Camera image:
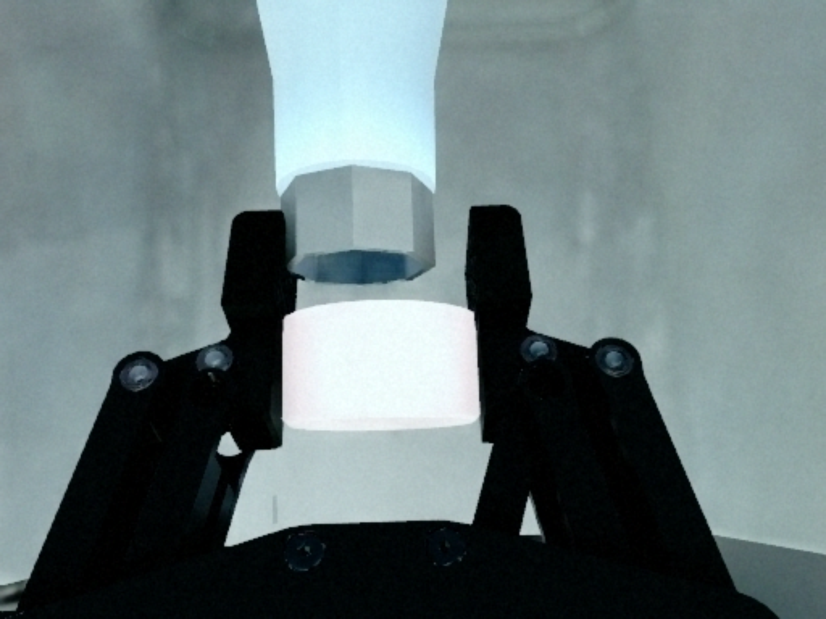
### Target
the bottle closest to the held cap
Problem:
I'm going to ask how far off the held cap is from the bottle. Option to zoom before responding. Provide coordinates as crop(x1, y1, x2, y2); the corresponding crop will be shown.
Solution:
crop(240, 150, 630, 540)
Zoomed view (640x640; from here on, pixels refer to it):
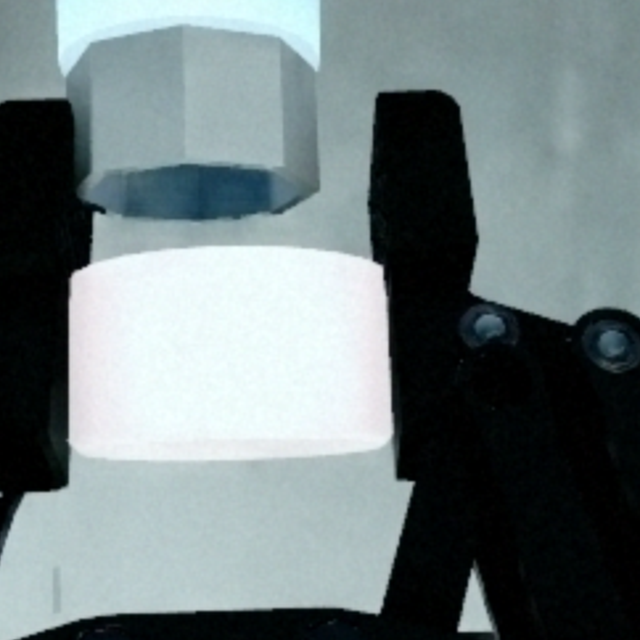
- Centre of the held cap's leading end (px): (228, 280)
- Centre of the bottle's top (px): (193, 194)
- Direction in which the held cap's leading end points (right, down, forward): [-0.03, -0.98, 0.21]
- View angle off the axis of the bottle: 75°
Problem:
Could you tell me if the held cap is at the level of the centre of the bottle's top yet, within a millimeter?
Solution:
No
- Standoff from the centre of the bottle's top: 9.1 mm
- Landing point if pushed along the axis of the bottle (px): (226, 188)
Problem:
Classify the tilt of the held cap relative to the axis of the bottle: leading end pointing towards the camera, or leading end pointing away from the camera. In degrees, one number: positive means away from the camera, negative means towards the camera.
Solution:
0
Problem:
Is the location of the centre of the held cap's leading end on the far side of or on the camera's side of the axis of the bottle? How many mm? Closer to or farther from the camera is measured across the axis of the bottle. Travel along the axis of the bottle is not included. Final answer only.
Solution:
Camera's side, 2.0 mm
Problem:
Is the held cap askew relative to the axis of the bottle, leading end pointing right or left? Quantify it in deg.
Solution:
0°
